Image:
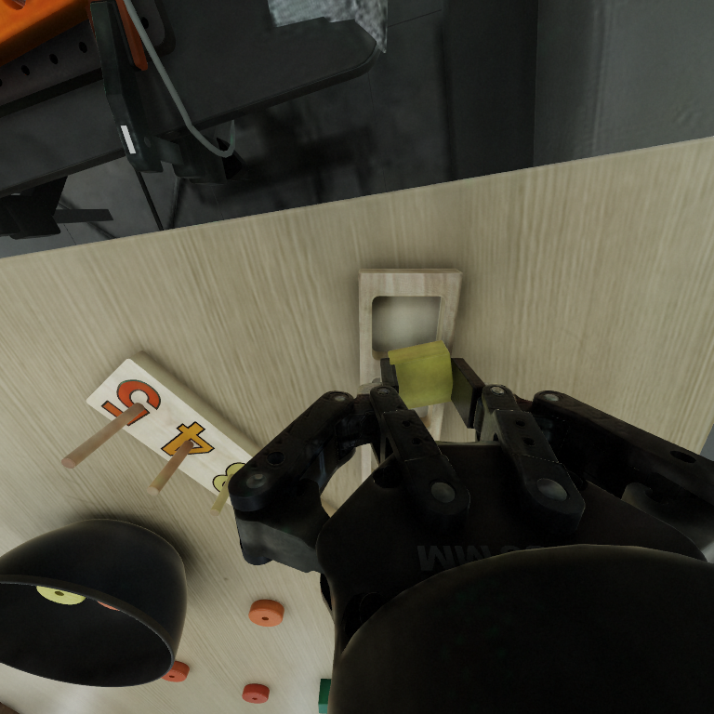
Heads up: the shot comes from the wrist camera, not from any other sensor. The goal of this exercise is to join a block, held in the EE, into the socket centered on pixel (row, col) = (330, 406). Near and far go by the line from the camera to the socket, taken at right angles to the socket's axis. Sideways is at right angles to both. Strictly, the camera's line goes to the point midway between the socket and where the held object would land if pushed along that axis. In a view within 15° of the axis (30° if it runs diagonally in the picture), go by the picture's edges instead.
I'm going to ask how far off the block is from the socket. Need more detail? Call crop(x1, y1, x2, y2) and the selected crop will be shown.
crop(300, 290, 520, 510)
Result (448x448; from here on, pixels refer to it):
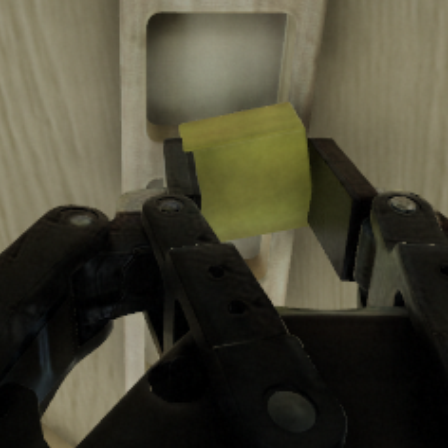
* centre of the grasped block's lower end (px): (241, 158)
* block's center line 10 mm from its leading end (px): (247, 176)
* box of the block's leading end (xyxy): [177, 99, 302, 212]
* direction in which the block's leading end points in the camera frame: [0.03, -0.44, 0.90]
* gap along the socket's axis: 3.0 mm
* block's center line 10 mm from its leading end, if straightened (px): (247, 176)
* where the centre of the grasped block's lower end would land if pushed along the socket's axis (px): (239, 153)
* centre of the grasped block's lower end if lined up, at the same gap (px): (218, 85)
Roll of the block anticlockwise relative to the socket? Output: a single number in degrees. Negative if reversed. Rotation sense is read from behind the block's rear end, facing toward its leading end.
+13.5
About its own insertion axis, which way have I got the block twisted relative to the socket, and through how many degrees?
Counterclockwise, through 13.5 degrees.
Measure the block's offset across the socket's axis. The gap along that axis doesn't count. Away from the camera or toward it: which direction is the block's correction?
Toward the camera.
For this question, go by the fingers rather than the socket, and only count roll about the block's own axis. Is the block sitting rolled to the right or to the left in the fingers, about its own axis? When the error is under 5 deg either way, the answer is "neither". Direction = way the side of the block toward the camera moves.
left
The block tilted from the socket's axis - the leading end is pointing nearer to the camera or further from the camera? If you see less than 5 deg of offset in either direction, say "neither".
neither
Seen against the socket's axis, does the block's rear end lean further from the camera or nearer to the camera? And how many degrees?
0.5 deg further
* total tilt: 0.5 deg
